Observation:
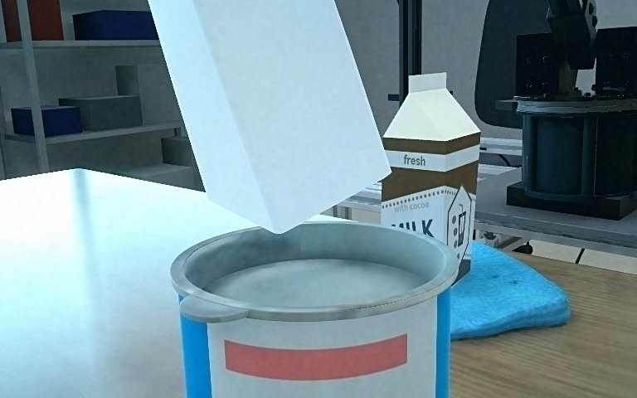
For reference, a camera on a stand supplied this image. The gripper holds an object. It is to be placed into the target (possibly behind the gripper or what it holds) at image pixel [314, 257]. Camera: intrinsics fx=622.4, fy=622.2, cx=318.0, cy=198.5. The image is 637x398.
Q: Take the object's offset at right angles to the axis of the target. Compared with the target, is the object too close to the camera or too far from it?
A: Too far

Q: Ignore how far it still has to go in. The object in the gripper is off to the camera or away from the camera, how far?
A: Away from the camera, 8.0 mm.

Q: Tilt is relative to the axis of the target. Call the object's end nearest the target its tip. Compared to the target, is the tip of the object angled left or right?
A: Right.

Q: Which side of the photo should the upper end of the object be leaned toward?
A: The right.

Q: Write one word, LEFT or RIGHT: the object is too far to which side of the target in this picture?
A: LEFT

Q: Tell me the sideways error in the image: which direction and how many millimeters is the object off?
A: Left, 4.0 mm

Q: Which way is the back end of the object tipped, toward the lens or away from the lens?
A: Toward the lens

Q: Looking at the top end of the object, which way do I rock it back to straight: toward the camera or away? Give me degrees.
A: Away from the camera, 13°
